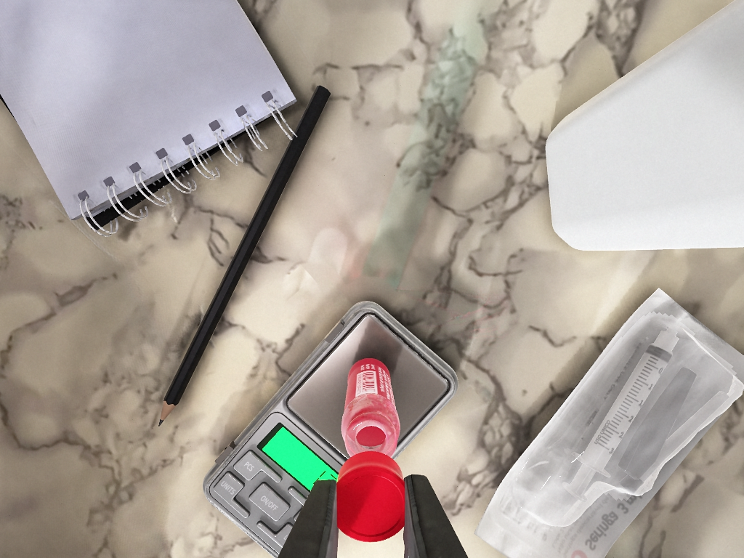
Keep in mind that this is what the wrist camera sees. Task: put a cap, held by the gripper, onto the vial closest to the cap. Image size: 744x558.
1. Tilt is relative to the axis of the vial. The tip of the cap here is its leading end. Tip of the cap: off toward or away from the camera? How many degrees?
Toward, 3°
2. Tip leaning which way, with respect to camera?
Toward the camera.
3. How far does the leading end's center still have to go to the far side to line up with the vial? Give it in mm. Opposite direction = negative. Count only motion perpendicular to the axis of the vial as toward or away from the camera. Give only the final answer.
0.2
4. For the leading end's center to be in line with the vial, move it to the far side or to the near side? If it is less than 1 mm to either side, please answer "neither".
neither
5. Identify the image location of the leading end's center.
(370, 481)
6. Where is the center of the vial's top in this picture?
(371, 442)
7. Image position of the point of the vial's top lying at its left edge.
(344, 443)
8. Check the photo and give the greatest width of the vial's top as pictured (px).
53 px
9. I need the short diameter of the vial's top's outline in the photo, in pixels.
51 px
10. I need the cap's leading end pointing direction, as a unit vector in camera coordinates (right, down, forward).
[-0.01, -0.12, 0.99]
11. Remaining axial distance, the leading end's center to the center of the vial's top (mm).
20.7 mm
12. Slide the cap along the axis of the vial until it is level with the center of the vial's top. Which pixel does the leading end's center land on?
(369, 441)
